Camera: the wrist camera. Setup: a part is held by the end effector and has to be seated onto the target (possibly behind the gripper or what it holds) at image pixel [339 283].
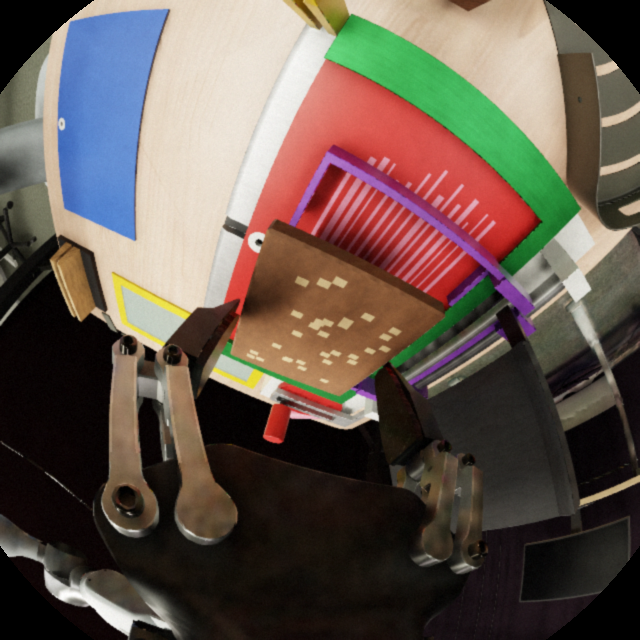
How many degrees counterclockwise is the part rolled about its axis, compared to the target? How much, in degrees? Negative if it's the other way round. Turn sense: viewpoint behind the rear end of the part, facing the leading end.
2.7
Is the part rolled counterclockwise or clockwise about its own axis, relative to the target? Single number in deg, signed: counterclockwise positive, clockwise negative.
2.7
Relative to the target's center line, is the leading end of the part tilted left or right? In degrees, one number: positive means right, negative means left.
0.2
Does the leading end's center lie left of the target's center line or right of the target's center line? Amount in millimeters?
left, 6 mm
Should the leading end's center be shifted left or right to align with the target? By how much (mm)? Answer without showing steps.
right, 6 mm
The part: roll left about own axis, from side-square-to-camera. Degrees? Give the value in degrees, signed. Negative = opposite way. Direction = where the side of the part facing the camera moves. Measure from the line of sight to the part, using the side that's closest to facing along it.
-14.4
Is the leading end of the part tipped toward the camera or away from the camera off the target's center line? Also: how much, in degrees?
toward, 3.2 deg
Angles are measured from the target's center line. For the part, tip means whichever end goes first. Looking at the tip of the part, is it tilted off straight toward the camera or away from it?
Toward
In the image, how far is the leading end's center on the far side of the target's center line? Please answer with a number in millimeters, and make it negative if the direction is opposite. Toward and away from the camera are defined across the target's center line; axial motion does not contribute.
0
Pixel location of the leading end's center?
(318, 327)
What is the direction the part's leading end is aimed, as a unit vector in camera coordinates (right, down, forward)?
[0.19, -0.75, 0.63]
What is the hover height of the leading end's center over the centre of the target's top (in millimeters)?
40 mm
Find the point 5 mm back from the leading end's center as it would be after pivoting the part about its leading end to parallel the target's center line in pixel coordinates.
(317, 334)
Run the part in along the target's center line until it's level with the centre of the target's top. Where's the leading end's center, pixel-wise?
(330, 280)
